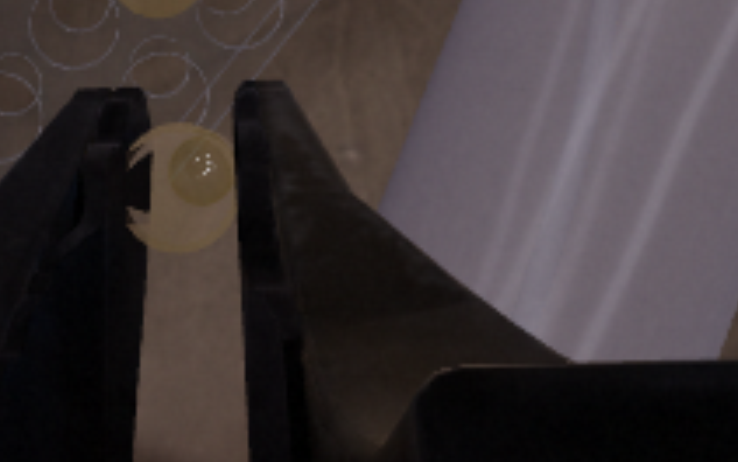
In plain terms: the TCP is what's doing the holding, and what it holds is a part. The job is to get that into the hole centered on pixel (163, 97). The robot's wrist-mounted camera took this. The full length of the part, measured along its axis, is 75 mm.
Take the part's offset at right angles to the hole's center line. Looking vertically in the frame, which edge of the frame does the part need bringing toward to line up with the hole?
The top edge
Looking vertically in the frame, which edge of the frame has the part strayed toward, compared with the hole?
The bottom edge
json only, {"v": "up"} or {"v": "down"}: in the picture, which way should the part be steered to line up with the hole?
{"v": "up"}
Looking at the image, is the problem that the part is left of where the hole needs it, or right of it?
It's right of it.
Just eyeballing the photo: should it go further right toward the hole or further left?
It should go further left.
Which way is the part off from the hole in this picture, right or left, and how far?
Right, 5.5 mm
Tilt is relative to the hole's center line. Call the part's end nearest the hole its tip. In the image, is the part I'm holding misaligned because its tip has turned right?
Yes
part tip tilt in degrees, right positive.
5
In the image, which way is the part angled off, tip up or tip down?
Tip down
